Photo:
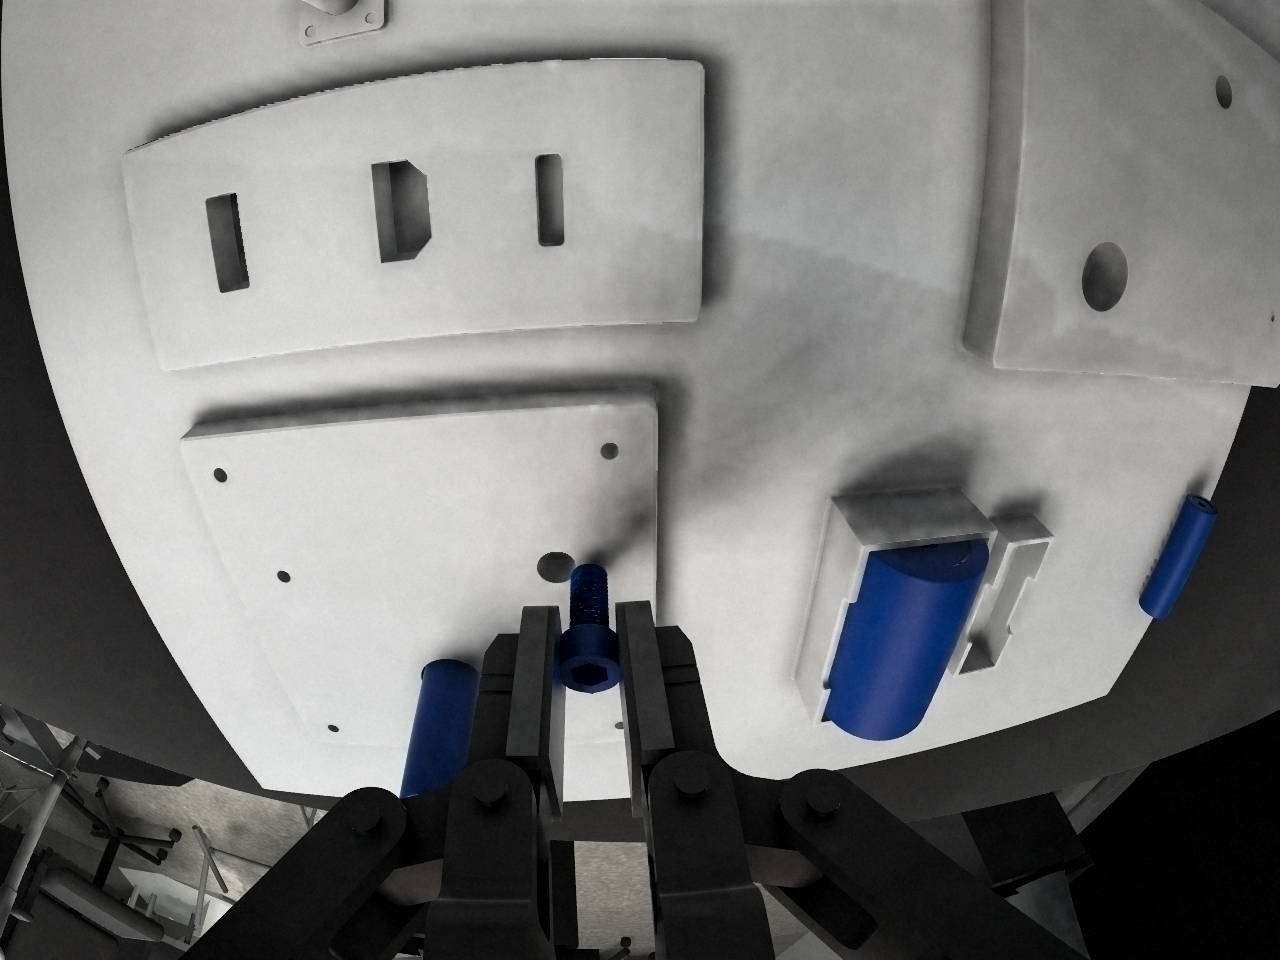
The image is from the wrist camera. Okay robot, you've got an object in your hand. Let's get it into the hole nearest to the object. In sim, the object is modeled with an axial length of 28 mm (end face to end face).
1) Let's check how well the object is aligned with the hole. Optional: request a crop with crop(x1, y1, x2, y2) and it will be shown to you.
crop(510, 510, 690, 690)
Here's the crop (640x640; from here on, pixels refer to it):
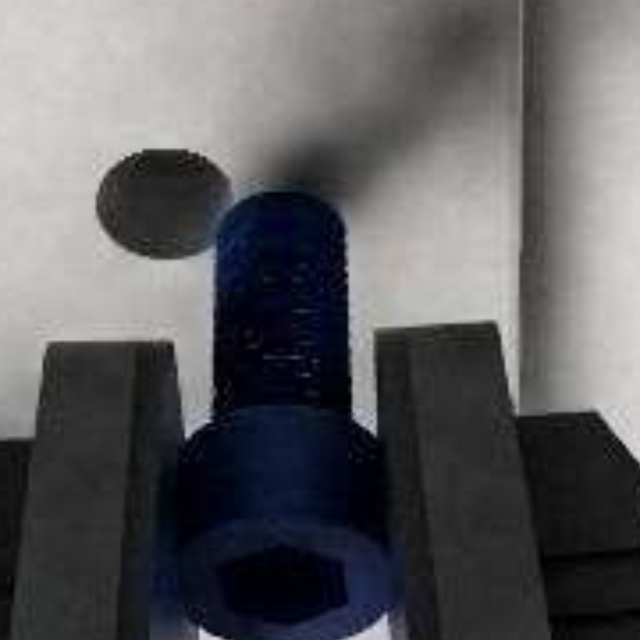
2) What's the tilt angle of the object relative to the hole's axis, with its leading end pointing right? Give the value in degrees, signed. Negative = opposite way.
1
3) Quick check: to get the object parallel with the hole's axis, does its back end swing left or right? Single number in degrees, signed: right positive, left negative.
1
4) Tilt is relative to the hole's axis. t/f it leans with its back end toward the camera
false
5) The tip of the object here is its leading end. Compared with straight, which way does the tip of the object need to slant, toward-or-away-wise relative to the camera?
Away from the camera
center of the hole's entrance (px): (166, 205)
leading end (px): (280, 231)
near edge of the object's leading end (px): (281, 183)
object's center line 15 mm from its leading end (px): (282, 408)
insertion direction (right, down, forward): [-0.10, -0.50, 0.86]
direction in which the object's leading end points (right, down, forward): [-0.07, -0.57, 0.82]
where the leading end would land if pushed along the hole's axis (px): (279, 202)
